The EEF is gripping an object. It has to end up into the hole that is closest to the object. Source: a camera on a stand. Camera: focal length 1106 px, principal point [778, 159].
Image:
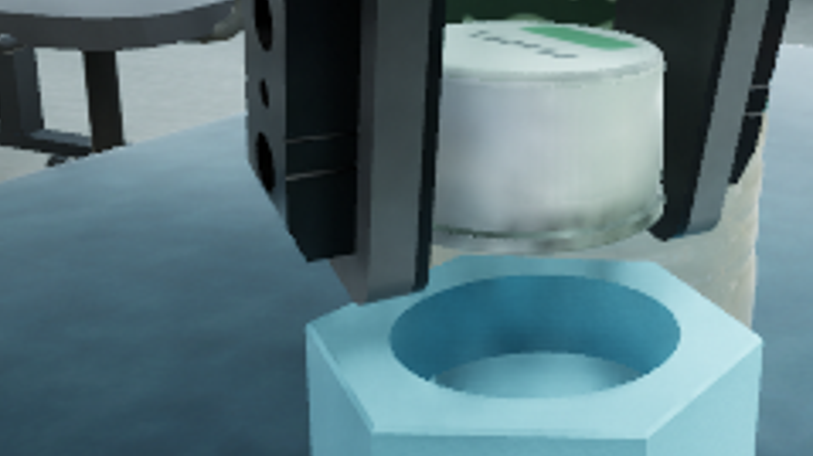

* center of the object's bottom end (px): [526, 205]
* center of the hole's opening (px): [539, 329]
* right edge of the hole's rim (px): [680, 326]
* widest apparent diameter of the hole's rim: 292 px
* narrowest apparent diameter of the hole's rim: 124 px
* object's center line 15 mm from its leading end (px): [526, 86]
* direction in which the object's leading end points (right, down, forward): [-0.07, 0.96, 0.28]
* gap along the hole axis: 15.6 mm
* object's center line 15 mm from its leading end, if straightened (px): [527, 86]
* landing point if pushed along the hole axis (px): [524, 321]
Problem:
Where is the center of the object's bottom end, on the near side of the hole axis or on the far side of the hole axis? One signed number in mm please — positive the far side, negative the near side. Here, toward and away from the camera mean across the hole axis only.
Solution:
2.5
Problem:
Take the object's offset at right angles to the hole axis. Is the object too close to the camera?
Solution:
No.
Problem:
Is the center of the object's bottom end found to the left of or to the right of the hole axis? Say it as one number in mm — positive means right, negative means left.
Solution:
-1.8
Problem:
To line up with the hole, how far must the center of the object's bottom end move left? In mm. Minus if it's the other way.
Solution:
-1.8
